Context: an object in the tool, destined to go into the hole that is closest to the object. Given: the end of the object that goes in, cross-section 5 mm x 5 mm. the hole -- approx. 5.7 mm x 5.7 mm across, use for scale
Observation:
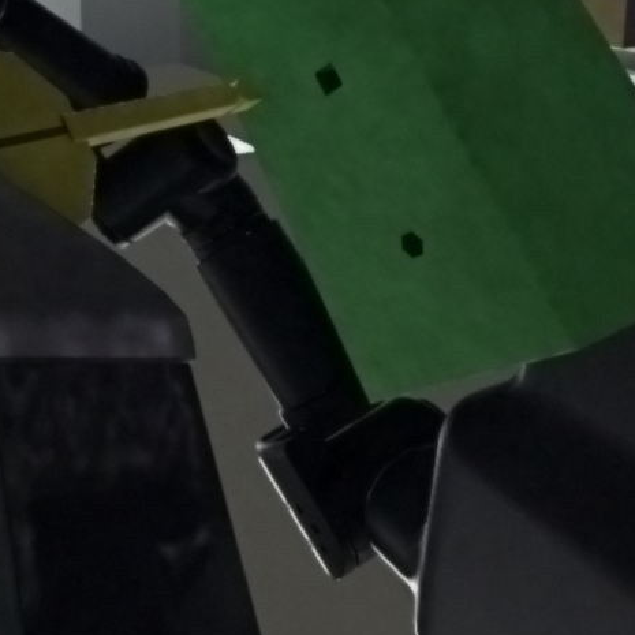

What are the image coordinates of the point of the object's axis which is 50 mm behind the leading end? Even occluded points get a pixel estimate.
(75, 131)
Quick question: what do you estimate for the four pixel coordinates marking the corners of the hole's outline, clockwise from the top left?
(314, 73), (330, 61), (342, 84), (325, 96)
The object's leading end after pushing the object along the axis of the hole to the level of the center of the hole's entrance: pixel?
(327, 78)
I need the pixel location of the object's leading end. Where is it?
(248, 93)
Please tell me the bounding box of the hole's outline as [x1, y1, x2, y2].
[314, 61, 342, 96]
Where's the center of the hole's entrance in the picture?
(328, 79)
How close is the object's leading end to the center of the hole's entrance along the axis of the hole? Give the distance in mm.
22.3 mm
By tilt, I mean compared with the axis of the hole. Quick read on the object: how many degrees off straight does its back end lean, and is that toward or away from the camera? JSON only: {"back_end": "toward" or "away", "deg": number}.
{"back_end": "toward", "deg": 13}
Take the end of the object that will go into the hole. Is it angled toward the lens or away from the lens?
Away from the lens
